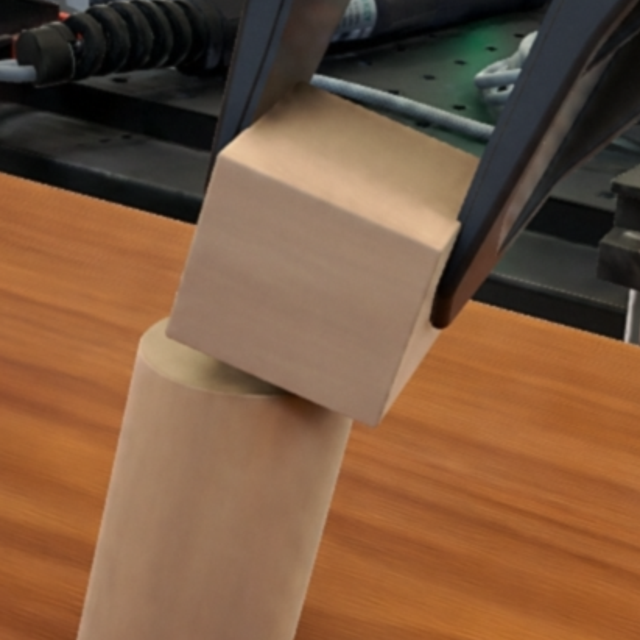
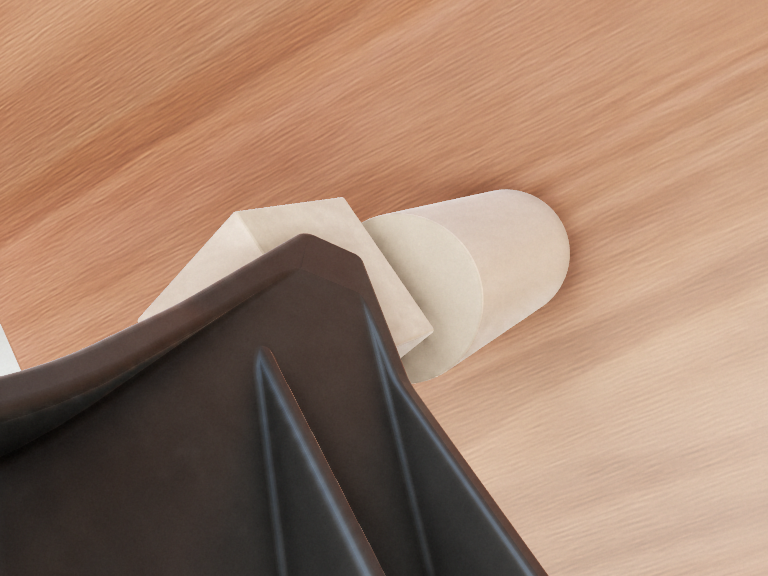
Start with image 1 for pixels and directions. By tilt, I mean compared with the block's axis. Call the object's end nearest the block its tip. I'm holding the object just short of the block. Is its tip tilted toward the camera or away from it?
Away from the camera.

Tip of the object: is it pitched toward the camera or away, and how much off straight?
Away, 9.6°

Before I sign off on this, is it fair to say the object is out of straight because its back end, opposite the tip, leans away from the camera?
No

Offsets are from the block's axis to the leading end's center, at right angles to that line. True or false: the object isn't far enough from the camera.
True

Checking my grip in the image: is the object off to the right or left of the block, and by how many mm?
Right, 7 mm

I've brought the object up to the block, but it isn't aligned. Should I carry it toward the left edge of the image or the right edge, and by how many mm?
The left edge, 7 mm

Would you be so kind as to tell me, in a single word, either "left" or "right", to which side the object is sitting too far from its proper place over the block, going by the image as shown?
right

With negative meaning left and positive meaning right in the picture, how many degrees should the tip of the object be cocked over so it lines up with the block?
12.6°

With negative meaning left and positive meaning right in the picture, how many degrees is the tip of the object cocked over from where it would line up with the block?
-12.6°
